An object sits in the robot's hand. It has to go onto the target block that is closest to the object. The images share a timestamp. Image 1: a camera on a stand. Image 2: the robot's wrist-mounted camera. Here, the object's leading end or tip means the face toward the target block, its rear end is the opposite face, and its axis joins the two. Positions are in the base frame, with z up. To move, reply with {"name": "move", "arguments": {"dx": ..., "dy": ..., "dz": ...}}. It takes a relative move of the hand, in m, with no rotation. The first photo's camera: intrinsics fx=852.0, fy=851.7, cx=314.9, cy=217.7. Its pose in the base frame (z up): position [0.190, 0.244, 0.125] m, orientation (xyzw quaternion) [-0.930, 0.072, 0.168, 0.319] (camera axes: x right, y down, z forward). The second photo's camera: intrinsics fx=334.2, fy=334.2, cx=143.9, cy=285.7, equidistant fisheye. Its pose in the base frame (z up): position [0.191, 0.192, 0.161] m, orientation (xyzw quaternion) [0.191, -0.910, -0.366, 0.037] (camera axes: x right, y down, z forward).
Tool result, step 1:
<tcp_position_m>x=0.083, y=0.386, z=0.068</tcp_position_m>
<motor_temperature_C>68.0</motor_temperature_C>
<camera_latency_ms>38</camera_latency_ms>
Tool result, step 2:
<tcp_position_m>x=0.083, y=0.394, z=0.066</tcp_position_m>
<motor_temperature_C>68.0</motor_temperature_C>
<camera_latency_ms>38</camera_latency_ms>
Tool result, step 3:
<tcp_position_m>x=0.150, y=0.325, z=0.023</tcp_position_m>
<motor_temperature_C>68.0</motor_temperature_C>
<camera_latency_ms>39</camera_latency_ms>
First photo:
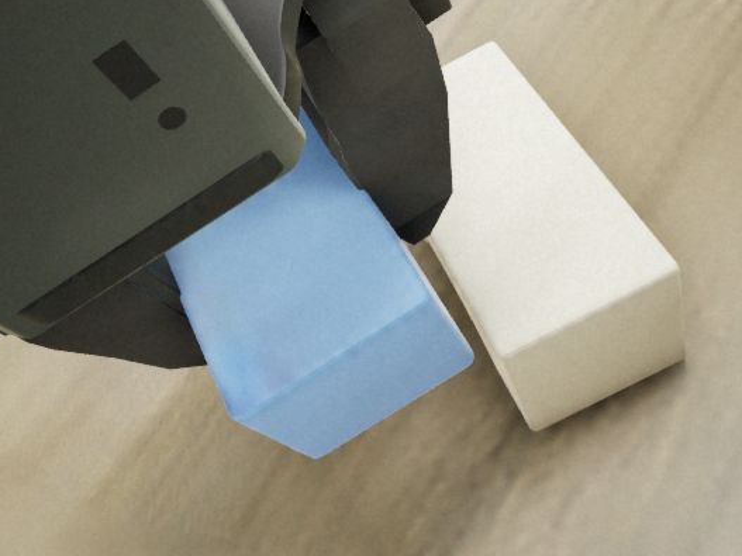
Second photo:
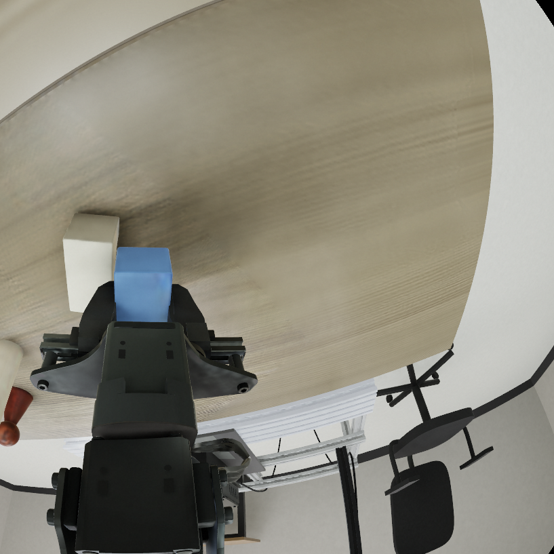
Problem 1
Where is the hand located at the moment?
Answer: x=0.150, y=0.325, z=0.023
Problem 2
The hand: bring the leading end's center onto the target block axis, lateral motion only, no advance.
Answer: {"name": "move", "arguments": {"dx": 0.032, "dy": 0.012, "dz": 0.000}}
